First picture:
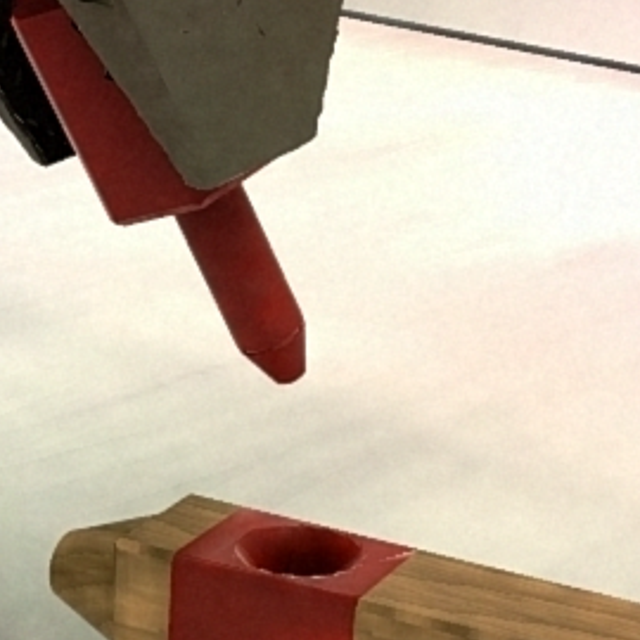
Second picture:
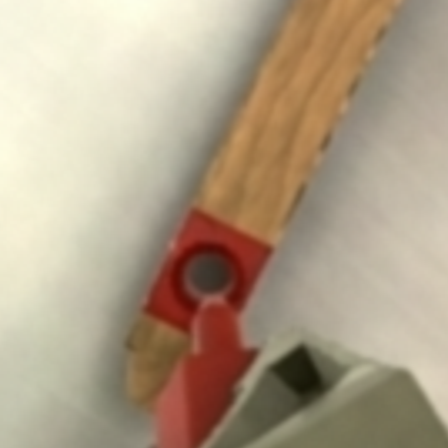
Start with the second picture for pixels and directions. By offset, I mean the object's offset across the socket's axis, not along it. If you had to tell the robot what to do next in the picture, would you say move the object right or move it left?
I'd say move it left.
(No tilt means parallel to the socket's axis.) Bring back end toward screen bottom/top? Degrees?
Toward screen top, 27°
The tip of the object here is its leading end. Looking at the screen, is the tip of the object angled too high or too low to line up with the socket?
Too high
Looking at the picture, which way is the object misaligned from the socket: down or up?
Down
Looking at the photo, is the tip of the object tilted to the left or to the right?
To the left.
